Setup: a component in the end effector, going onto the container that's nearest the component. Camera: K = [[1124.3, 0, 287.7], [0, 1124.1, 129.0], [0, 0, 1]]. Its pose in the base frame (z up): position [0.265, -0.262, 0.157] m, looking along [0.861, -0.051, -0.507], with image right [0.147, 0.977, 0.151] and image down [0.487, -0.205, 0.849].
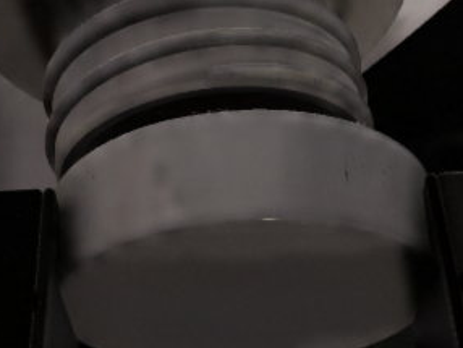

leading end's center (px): (242, 207)
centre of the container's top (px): (216, 170)
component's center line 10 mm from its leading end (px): (247, 294)
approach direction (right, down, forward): [-0.15, -0.85, 0.51]
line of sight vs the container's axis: 61 deg
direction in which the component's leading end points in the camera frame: [-0.07, -0.86, 0.51]
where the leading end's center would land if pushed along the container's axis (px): (235, 158)
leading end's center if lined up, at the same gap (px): (223, 220)
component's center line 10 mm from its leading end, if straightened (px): (255, 294)
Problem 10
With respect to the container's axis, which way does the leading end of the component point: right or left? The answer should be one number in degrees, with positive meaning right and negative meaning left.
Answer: 5
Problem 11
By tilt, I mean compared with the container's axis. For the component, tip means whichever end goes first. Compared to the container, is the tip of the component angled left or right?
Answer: Right.
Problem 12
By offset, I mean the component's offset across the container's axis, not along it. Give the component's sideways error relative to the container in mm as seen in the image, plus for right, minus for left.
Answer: +2 mm
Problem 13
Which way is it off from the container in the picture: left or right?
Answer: Right
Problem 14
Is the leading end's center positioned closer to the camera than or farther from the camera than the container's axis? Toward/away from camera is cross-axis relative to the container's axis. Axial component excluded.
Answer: closer
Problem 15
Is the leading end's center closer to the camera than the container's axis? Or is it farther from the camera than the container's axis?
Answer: closer
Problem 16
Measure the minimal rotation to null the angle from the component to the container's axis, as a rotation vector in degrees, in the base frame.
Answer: [-5, 1, 0]
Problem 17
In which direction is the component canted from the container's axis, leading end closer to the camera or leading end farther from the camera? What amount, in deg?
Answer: 0 deg
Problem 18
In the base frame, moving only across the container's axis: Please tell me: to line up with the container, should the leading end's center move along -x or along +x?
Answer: +x
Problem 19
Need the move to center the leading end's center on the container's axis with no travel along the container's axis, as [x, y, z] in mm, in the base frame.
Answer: [2.0, -2.5, 0.0]
